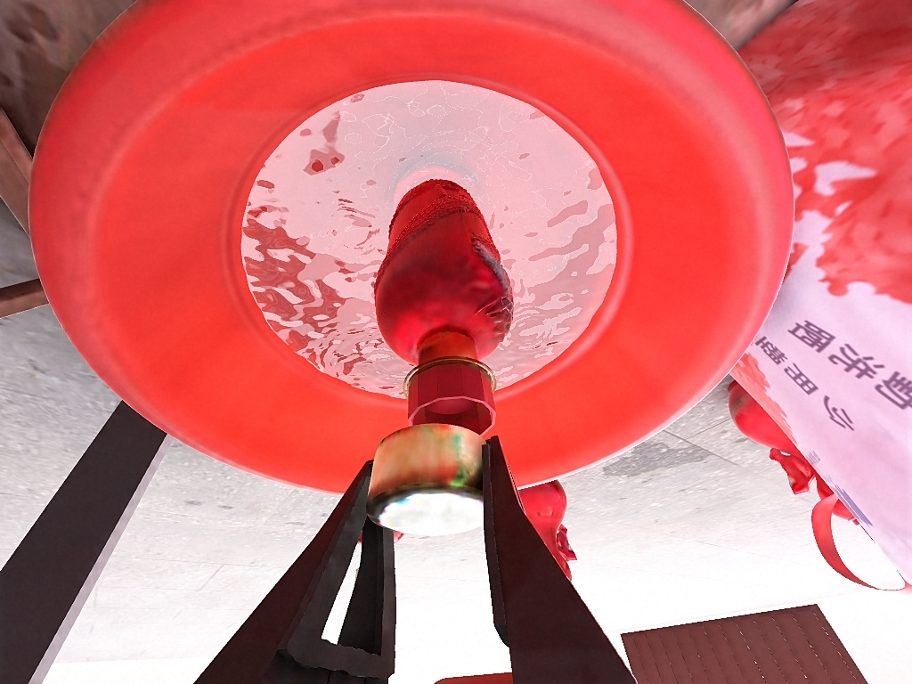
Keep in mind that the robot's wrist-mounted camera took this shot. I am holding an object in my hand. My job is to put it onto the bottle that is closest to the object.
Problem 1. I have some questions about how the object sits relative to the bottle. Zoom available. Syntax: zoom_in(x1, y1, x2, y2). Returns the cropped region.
zoom_in(310, 310, 540, 540)
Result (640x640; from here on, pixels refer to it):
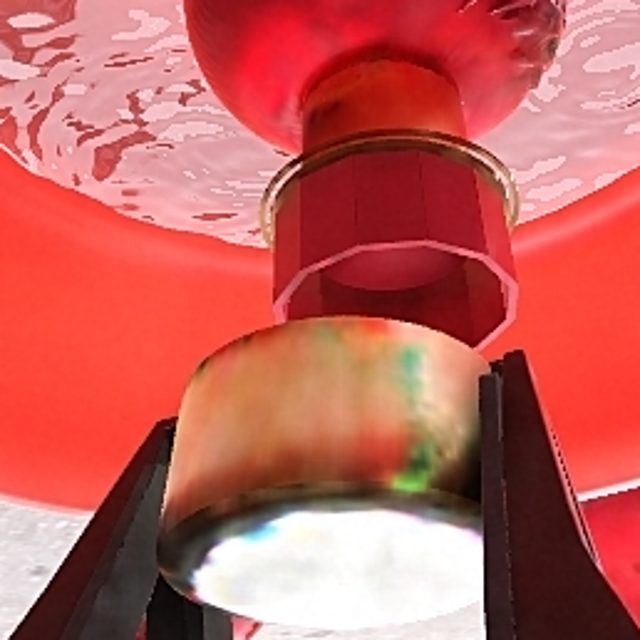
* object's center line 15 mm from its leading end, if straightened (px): [347, 510]
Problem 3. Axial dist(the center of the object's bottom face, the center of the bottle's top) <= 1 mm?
no
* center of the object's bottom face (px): [344, 404]
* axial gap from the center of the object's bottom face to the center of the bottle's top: 18 mm
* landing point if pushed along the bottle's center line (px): [340, 293]
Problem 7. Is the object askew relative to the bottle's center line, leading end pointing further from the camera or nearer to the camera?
further
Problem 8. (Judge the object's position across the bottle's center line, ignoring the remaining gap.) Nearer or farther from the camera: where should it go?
farther
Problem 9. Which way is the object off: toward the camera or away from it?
Toward the camera, 7 mm.
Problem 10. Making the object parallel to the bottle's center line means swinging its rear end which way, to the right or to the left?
right
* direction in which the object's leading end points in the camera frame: [-0.05, -0.68, 0.73]
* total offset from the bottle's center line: 11 mm
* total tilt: 3 deg
